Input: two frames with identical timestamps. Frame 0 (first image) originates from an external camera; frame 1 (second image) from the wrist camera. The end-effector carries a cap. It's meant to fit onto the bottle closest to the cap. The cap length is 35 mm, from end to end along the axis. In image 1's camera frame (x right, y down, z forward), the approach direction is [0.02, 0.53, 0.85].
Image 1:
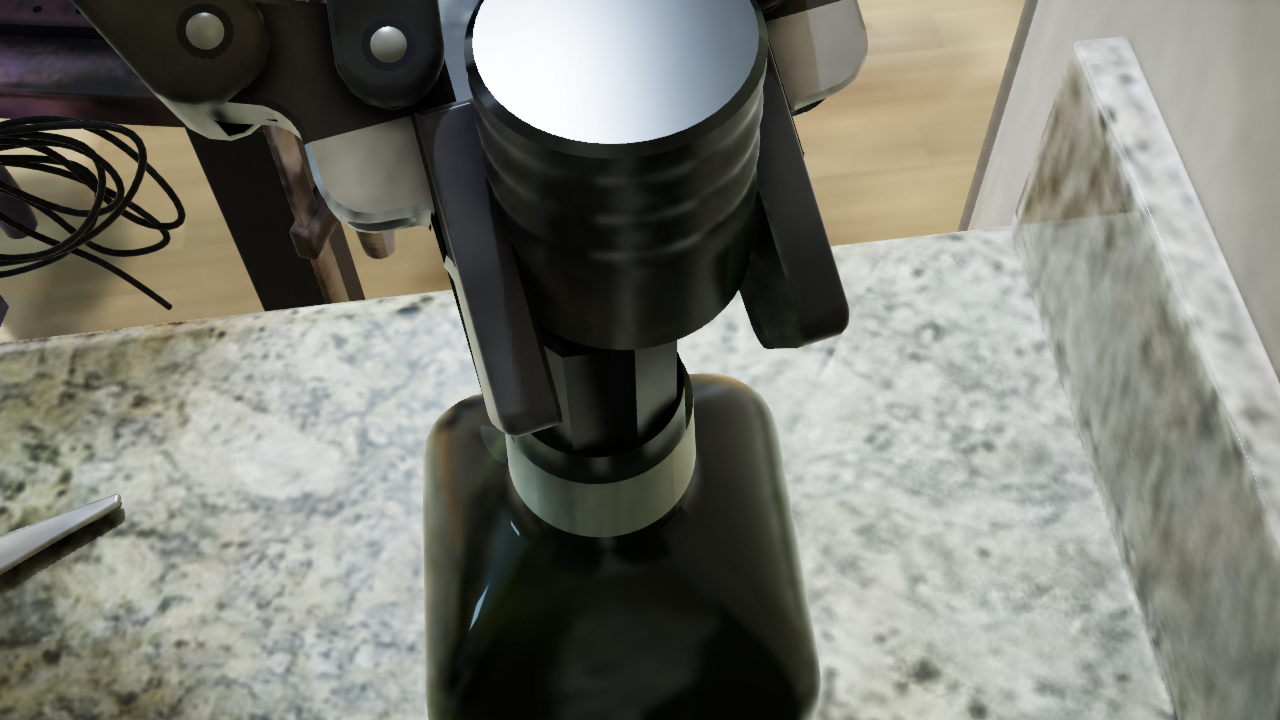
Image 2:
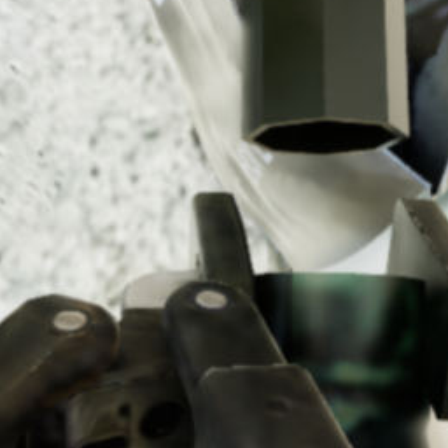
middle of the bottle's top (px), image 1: (588, 281)
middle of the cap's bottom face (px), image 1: (624, 243)
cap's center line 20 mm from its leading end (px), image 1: (619, 135)
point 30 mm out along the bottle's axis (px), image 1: (576, 138)
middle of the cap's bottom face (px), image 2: (327, 280)
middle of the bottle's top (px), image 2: (323, 138)
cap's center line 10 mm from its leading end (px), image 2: (327, 343)
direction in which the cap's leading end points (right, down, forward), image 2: [0.03, -0.98, 0.21]
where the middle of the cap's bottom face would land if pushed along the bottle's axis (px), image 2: (325, 153)
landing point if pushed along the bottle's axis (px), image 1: (628, 337)

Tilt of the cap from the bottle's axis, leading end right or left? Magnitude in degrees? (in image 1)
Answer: 0.2° right

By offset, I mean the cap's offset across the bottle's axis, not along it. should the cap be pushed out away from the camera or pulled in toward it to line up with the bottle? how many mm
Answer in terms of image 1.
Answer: pushed out away from the camera, 10 mm

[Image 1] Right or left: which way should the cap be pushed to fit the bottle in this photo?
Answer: It should be pushed to the left.

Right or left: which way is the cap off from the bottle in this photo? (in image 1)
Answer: It's off to the right.

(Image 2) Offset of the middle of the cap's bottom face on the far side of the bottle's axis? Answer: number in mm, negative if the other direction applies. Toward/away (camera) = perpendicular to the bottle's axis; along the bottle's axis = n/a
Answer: 11

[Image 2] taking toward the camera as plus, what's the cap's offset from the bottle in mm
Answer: -11 mm
